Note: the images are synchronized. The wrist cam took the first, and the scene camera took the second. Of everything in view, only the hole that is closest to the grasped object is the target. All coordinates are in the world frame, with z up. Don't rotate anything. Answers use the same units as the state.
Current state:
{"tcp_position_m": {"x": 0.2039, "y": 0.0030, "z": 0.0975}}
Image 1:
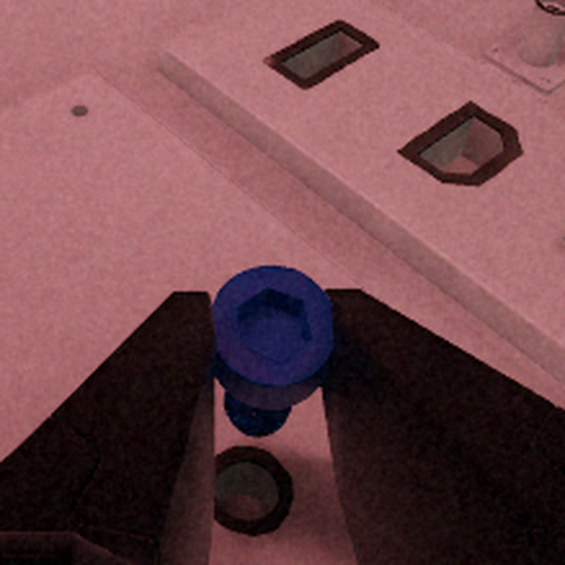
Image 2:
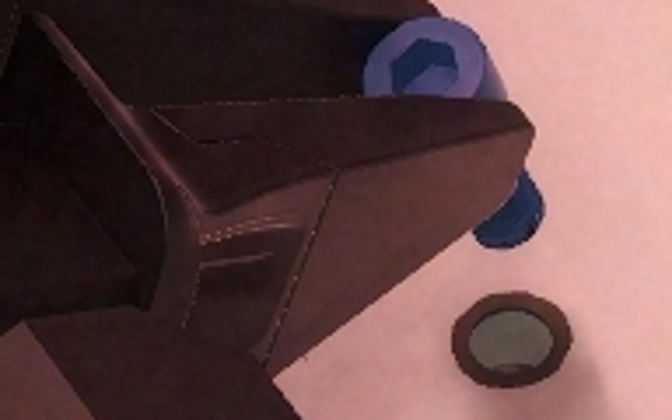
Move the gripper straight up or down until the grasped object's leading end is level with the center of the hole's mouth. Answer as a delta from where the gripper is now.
{"x": 0.0000, "y": 0.0000, "z": -0.0199}
